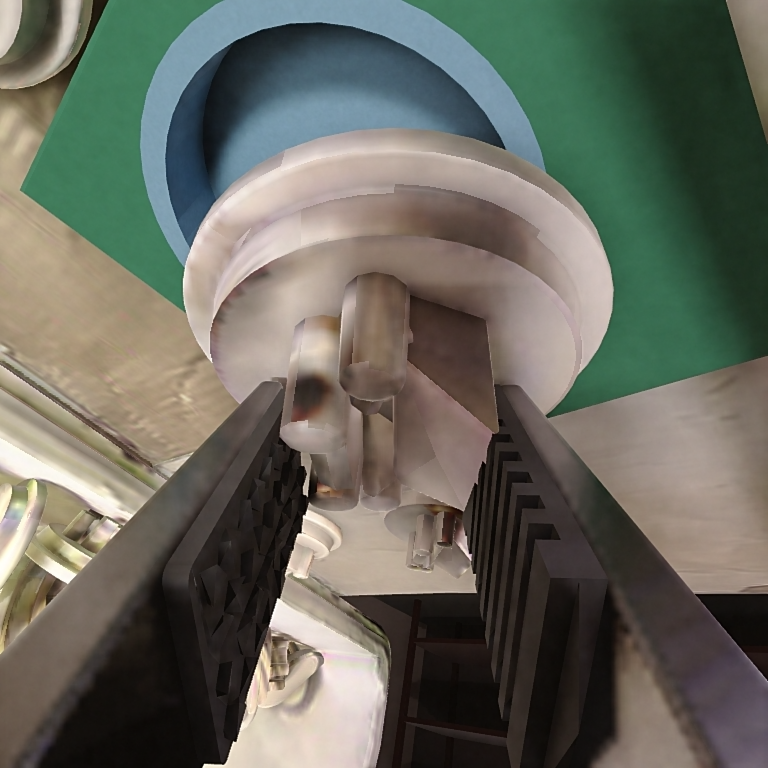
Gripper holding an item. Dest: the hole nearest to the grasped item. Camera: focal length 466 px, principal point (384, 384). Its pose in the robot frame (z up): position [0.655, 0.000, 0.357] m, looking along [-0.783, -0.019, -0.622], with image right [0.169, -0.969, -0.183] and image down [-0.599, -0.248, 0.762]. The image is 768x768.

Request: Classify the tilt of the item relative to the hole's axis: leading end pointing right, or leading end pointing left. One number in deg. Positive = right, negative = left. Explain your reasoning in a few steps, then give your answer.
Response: Leading end at (395, 323)
20 mm back along its center line: (391, 425)
If it were straight, that would be at (372, 417)
The difference has a component of 22.0 px right
At about 6.74 px/mm, that's 22.0 / 6.74 = 3.3 mm
Its rear end leans asin(3.3 / 20) = 9° that way, so its leading end points left
Answer: -9
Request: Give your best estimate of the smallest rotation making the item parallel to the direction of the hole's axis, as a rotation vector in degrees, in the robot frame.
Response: [-9, 4, 0]
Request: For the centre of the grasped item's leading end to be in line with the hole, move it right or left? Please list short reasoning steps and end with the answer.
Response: Leading end at (395, 323), hole at (339, 238)
Gap along the axis ≈ 23.4 mm
Pushed straight in, it lands at (414, 245)
Its miss has a component of 72.9 px right
Scale that way ≈ 4.89 px/mm
Offset = 72.9 / 4.89 = 14.9 mm
Answer: left
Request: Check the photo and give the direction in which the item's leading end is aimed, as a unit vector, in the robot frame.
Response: [0.06, 0.16, -0.99]
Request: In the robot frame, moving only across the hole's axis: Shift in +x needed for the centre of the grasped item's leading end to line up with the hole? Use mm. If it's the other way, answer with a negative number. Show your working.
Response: Move right ≈ -14.9 mm, along [-0.12, -0.99, 0.00]
Move away from the camera ≈ 4.7 mm, along [-0.99, 0.12, 0.00]
x: -14.9 × -0.12 + 4.7 × -0.99 = -2.9 mm
Answer: -2.9
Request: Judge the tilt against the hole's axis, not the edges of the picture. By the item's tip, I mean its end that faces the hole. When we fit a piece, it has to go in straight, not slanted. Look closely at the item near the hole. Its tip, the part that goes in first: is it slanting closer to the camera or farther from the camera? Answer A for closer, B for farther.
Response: A
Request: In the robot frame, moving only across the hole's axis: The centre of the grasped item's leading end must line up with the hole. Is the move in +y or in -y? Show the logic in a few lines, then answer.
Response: Move right ≈ -14.9 mm, along [-0.12, -0.99, 0.00]
Move away from the camera ≈ 4.7 mm, along [-0.99, 0.12, 0.00]
y: -14.9 × -0.99 + 4.7 × 0.12 = 15.3 mm
Answer: +y
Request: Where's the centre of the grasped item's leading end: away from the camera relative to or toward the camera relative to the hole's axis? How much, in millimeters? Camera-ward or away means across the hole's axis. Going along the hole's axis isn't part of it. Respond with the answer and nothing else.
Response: toward, 4.7 mm
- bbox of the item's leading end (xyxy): [190, 126, 606, 420]
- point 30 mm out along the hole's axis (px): (296, 339)
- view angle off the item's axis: 49 degrees
